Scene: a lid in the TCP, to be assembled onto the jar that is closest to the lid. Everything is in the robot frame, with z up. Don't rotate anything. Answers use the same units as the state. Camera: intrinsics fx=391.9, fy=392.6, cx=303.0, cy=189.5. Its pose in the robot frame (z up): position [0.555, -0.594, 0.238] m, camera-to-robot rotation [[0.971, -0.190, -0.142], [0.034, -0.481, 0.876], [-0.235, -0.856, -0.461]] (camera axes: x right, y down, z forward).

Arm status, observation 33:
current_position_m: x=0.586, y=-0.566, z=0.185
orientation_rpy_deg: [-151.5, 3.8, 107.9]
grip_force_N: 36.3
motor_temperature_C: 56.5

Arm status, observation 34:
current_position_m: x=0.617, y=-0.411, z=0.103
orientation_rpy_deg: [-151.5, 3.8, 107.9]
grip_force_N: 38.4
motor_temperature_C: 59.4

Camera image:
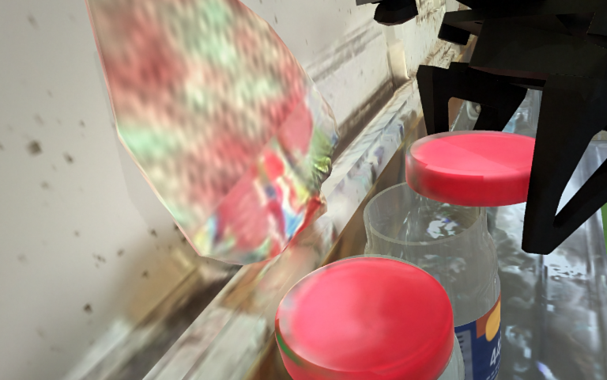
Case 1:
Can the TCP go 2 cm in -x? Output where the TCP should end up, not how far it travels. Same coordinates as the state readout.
x=0.597, y=-0.411, z=0.103

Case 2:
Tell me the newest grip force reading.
38.4 N

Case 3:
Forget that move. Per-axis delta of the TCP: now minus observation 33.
x=0.031, y=0.155, z=-0.082

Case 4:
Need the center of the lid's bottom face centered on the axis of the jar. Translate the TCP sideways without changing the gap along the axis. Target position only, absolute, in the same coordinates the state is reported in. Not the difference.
x=0.589, y=-0.410, z=0.103
